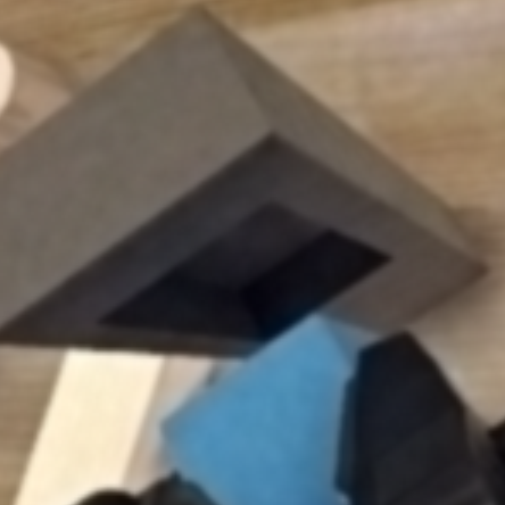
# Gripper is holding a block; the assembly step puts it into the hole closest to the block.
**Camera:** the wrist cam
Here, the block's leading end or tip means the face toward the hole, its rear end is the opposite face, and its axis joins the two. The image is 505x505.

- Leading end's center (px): [318, 383]
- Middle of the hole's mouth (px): [268, 285]
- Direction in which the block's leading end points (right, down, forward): [-0.48, -0.78, 0.40]
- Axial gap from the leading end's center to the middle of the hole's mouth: 19.4 mm
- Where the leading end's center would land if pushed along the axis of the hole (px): [265, 287]
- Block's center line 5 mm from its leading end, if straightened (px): [332, 409]

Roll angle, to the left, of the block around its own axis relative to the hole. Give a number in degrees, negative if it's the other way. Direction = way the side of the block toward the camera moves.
0.1

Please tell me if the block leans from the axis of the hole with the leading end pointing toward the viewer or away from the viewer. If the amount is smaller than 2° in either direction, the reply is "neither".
Away

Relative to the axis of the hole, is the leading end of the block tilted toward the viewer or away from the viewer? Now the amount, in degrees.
4.9° away

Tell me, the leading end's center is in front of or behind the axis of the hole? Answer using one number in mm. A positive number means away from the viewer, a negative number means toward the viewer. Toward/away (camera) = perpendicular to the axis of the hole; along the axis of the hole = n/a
0.1

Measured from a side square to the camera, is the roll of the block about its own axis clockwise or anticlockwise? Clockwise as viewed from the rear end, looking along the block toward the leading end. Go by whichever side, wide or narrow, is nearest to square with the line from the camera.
Anticlockwise
